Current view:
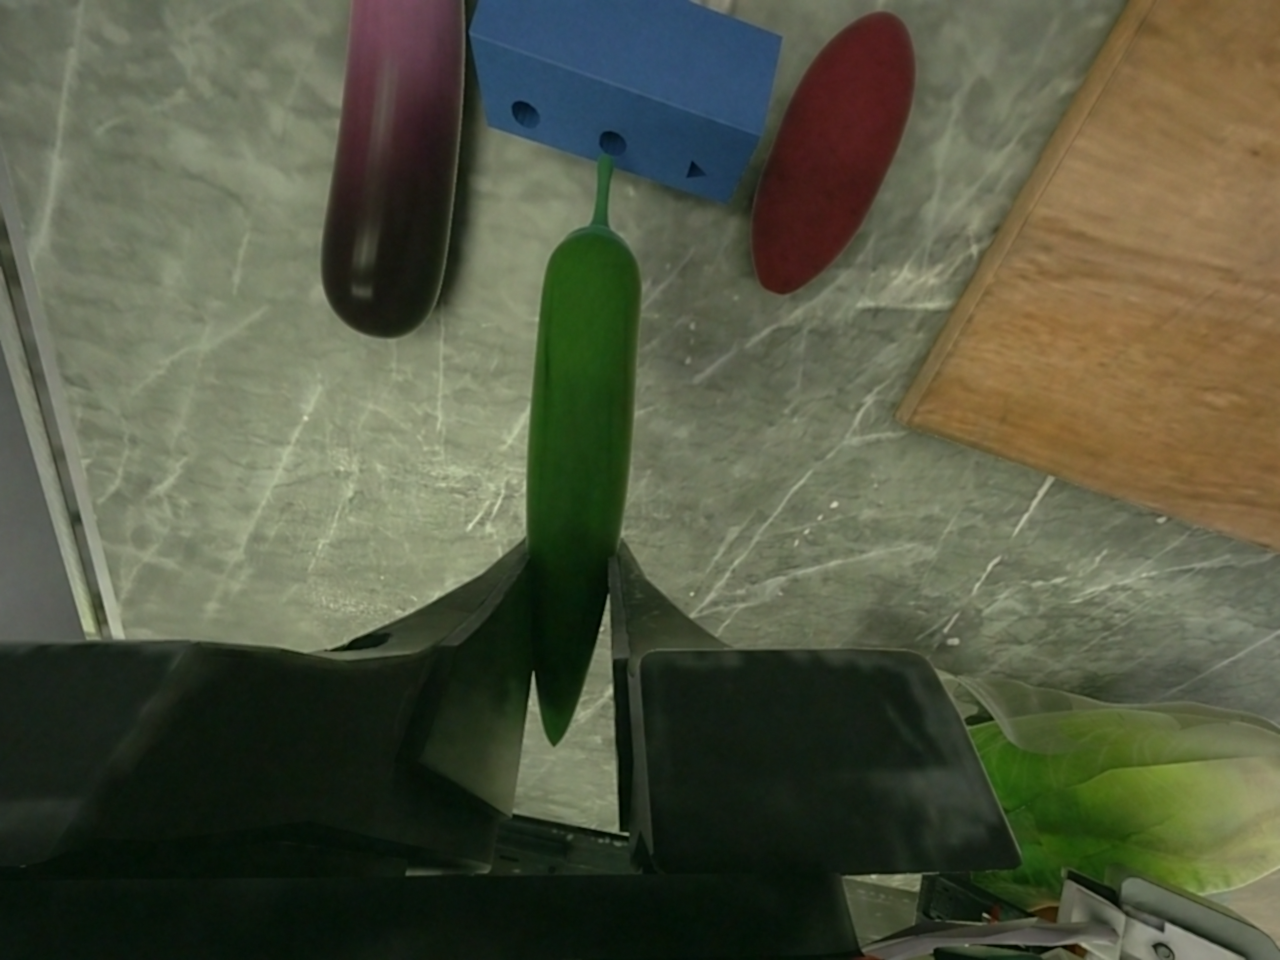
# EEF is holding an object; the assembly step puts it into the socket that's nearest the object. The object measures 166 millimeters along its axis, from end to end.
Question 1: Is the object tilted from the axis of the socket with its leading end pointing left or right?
left
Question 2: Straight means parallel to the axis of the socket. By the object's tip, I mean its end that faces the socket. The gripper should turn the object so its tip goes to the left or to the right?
So the tip goes to the right.
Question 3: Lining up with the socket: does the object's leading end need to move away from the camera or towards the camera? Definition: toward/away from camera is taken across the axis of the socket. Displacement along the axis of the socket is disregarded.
away
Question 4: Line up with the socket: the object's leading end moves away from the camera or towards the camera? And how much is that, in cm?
away, 0.37 cm
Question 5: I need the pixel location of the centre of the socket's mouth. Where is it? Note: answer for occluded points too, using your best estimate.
[612, 144]
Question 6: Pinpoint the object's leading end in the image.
[605, 159]
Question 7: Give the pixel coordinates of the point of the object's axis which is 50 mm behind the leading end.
[592, 325]
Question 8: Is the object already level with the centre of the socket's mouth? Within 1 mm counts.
no
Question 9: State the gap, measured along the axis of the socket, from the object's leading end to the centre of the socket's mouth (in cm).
0.86 cm
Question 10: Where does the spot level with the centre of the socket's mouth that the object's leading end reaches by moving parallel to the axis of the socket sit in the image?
[612, 133]
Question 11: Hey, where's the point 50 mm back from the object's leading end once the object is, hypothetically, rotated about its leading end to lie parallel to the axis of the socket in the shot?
[565, 318]
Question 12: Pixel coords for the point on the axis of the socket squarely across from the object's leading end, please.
[606, 169]
